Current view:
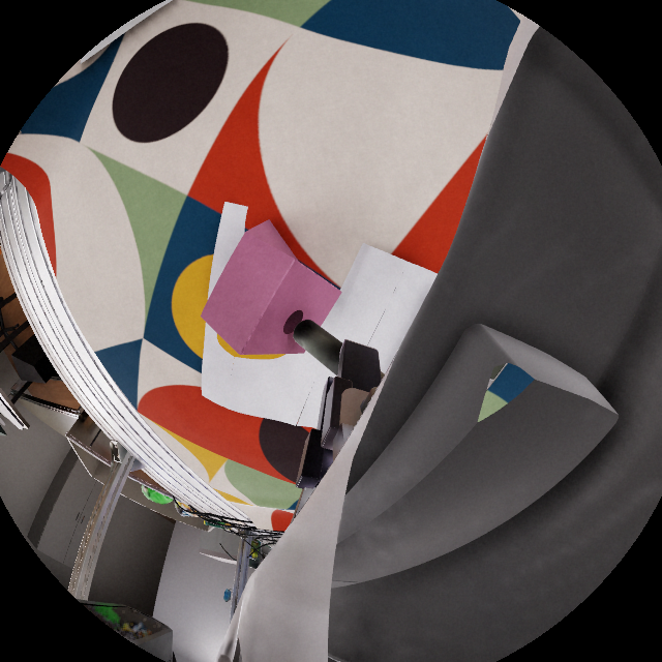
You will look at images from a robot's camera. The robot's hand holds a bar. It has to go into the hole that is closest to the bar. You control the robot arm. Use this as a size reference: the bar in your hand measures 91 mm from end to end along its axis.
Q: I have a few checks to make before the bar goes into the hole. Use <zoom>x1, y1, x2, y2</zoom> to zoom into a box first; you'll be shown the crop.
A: <zoom>240, 270, 350, 380</zoom>
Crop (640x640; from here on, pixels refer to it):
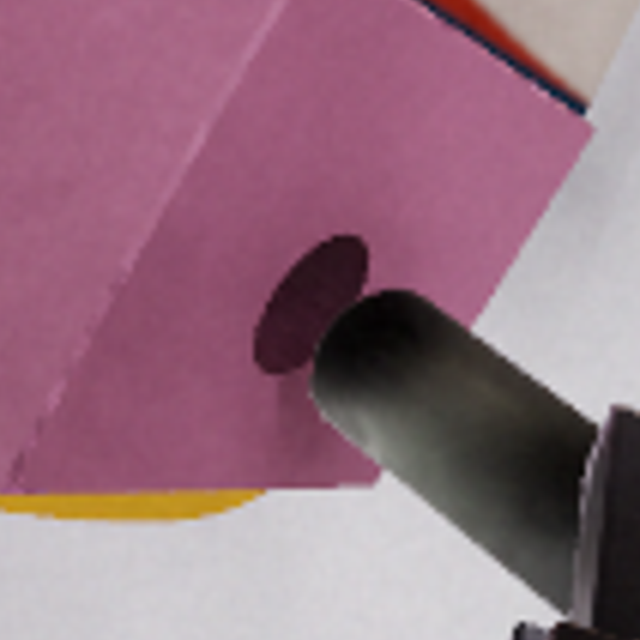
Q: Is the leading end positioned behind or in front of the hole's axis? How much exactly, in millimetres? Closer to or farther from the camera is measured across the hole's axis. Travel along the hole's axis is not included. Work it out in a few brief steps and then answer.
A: Leading end at (347, 336), hole at (312, 305)
Gap along the axis ≈ 4.2 mm
Pushed straight in, it lands at (316, 313)
Its miss has a component of 7.9 px away from the viewer
Scale that way ≈ 4.45 px/mm
Offset = 7.9 / 4.45 = 1.8 mm
Answer: behind, 1.8 mm
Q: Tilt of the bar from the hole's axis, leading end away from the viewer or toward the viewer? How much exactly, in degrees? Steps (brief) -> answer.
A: If it were straight, the bar would be seen about 65° from end-on
It's seen about 56° from end-on
Its tail end leans 65 - 56 = 9° toward the viewer, so its leading end points away from the viewer
Answer: away, 9°
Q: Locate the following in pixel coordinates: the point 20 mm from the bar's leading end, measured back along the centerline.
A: (488, 447)
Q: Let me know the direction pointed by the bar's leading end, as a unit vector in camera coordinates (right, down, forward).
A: [-0.71, -0.52, 0.47]
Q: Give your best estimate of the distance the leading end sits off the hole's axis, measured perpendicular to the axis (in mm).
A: 1.8 mm
